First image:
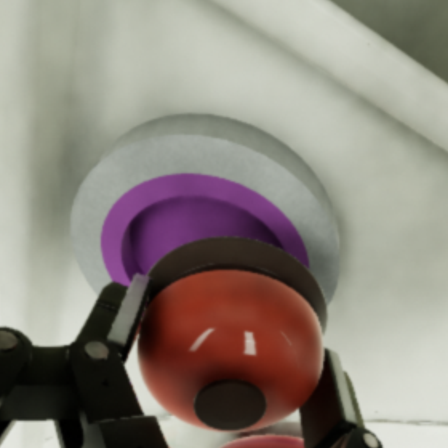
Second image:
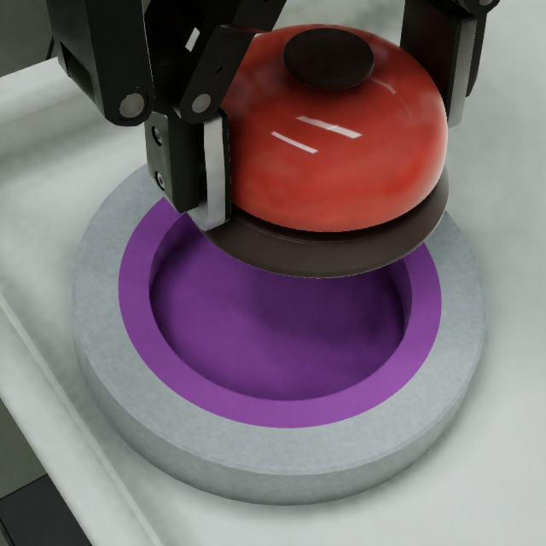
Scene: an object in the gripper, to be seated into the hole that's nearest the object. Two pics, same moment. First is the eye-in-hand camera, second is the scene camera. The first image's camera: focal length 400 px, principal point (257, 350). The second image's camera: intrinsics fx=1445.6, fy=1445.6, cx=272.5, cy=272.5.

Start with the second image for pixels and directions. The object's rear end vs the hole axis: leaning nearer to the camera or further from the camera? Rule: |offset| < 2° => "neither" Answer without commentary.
Further
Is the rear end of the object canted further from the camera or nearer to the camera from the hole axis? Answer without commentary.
Further
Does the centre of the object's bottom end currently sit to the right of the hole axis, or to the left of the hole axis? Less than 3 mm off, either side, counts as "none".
Right
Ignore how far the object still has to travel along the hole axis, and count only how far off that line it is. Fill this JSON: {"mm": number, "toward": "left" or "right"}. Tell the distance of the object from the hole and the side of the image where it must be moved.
{"mm": 3.8, "toward": "left"}
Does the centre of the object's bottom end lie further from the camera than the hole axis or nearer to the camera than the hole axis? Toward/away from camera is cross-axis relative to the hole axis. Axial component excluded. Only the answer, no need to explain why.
Further
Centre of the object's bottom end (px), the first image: (233, 318)
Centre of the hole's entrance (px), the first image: (205, 273)
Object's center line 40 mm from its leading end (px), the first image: (227, 400)
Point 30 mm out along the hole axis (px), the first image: (192, 323)
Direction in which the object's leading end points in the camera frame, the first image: [0.00, -0.70, 0.72]
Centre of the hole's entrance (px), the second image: (281, 287)
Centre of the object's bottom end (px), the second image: (314, 184)
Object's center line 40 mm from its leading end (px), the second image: (325, 67)
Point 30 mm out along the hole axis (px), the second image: (293, 222)
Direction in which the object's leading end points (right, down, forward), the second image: [-0.04, 0.68, 0.74]
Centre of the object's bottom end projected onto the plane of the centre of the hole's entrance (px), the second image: (302, 245)
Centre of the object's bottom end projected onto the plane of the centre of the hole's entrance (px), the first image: (241, 271)
